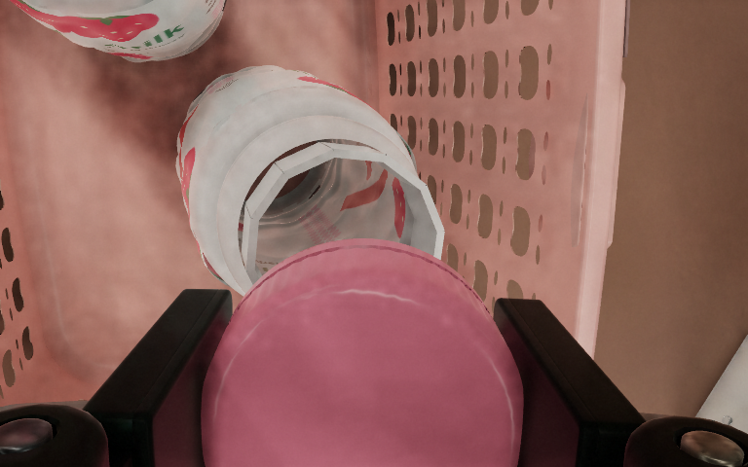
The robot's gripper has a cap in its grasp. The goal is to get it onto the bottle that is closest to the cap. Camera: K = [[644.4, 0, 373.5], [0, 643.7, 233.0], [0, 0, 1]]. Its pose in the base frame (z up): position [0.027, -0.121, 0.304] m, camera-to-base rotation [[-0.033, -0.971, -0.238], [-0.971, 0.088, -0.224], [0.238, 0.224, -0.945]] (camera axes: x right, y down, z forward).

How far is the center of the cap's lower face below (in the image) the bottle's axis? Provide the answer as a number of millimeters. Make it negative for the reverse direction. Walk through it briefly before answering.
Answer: Leading end at (361, 375), bottle at (349, 250)
Gap along the axis ≈ 20.7 mm
Pushed straight on, it lands at (335, 323)
Its miss has a component of 71.3 px toward the bottom of the picture
Scale that way ≈ 5.59 px/mm
Offset = 71.3 / 5.59 = 12.8 mm
Answer: 12.8
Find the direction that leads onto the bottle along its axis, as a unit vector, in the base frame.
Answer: [0.00, 0.00, -1.00]
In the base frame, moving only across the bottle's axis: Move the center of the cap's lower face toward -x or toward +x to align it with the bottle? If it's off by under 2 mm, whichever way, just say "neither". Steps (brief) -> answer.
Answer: Move to the right ≈ 2.6 mm, along [-0.03, -1.00, 0.00]
Move toward the bottom of the picture ≈ -12.7 mm, along [-1.00, 0.03, 0.00]
x: 2.6 × -0.03 + -12.7 × -1.0 = 12.6 mm
Answer: +x
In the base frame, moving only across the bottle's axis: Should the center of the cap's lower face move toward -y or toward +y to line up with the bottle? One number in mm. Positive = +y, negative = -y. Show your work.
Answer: Move to the right ≈ 2.6 mm, along [-0.03, -1.00, 0.00]
Move toward the bottom of the picture ≈ -12.7 mm, along [-1.00, 0.03, 0.00]
y: 2.6 × -1.0 + -12.7 × 0.03 = -3.0 mm
Answer: -3.0
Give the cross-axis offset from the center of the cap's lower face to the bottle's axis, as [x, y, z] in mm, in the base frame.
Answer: [12.7, -3.0, 0.0]
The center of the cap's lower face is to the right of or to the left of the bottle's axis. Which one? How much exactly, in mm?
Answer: Left, 2.6 mm
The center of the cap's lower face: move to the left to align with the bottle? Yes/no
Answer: No
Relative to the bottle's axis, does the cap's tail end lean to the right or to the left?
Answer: Left
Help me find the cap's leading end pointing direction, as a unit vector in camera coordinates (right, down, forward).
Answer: [-0.04, -0.24, 0.97]
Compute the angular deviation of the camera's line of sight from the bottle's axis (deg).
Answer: 19°
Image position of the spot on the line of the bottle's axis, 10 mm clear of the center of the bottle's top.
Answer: (362, 267)
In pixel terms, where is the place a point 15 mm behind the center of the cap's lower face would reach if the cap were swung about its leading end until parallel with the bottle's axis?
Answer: (389, 429)
